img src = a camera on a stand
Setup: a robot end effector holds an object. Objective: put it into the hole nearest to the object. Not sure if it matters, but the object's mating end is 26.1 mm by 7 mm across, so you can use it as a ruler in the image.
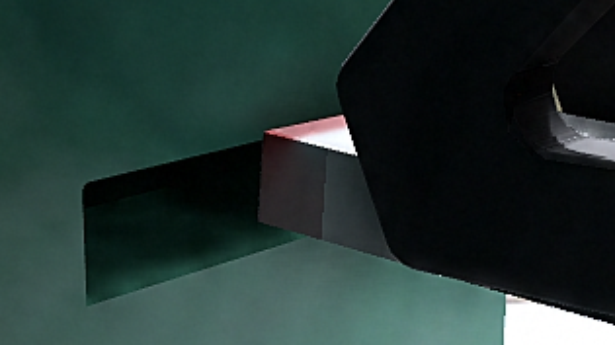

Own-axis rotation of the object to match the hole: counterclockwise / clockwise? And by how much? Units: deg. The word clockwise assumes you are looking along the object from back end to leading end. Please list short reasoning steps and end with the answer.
Across its leading end, its midline runs from [359, 193] to [366, 108]
Matched to the hole, that would run from [360, 193] to [365, 108]
So it's rolled about 1° clockwise
Answer: counterclockwise, 1°
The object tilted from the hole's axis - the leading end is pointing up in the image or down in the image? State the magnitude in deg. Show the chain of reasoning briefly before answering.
Leading end at [362, 151]
10 mm back along its center line: [465, 177]
If it were straight, that would be at [465, 170]
The difference has a component of 6.8 px down in the image
At about 13.13 px/mm, that's 6.8 / 13.13 = 0.5 mm
Its back end leans asin(0.5 / 10) = 3° that way, so its leading end points up in the image
Answer: up, 3°
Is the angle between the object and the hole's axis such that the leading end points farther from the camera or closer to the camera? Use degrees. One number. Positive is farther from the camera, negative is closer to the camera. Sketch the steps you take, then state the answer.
Leading end at [362, 151]
10 mm back along its center line: [465, 177]
If it were straight, that would be at [465, 170]
The difference has a component of 1.4 px farther from the camera
At about 7.24 px/mm, that's 1.4 / 7.24 = 0.2 mm
Its back end leans asin(0.2 / 10) = 1° that way, so its leading end points closer to the camera
Answer: -1
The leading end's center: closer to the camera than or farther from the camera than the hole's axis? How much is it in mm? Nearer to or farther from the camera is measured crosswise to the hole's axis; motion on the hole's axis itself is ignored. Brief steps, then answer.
Leading end at [362, 151], hole at [223, 206]
Gap along the axis ≈ 0.5 mm
Pushed straight in, it lands at [358, 150]
Its miss has a component of 120.2 px farther from the camera
Scale that way ≈ 8.19 px/mm
Offset = 120.2 / 8.19 = 14.7 mm
Answer: farther, 14.7 mm
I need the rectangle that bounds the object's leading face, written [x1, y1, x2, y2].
[255, 89, 458, 220]
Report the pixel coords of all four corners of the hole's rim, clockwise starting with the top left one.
[81, 183], [343, 120], [341, 225], [86, 306]
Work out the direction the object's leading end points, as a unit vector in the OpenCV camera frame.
[-0.75, -0.26, 0.61]
